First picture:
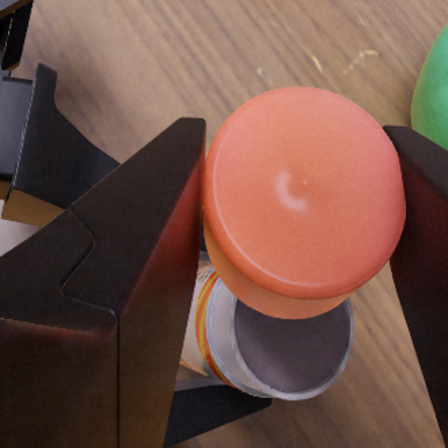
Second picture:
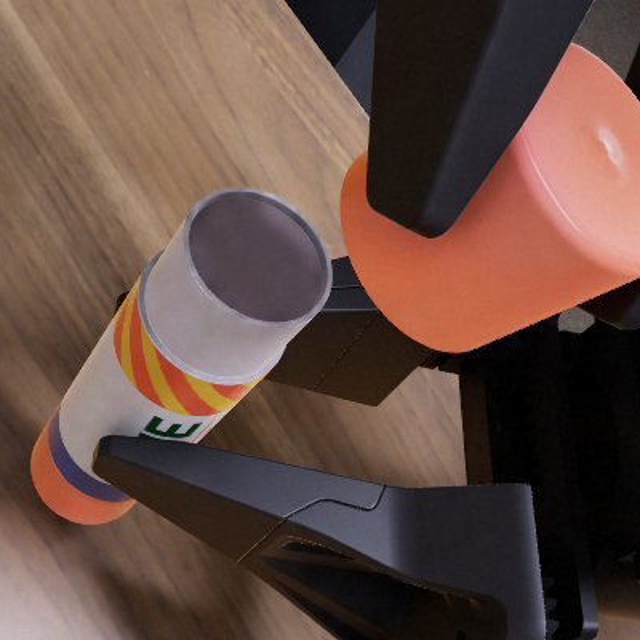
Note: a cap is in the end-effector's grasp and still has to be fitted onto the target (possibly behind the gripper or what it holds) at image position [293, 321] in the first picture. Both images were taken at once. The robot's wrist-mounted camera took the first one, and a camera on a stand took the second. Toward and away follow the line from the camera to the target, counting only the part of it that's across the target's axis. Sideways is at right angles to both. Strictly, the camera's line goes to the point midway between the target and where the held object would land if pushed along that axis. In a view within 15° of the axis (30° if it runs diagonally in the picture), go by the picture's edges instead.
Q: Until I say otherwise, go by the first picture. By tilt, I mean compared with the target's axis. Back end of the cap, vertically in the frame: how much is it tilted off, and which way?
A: 6°, up
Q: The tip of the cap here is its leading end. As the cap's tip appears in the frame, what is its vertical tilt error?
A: Tip tilted down
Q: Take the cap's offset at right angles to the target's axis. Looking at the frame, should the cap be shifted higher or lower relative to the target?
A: Lower
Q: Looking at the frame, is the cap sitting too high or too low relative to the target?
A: Too high
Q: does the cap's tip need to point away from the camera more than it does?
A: no
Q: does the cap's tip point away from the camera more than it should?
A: yes
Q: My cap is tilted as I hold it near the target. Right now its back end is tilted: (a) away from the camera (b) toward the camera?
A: b
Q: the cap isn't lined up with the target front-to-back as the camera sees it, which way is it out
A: forward, toward the camera
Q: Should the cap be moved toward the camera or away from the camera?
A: away from the camera
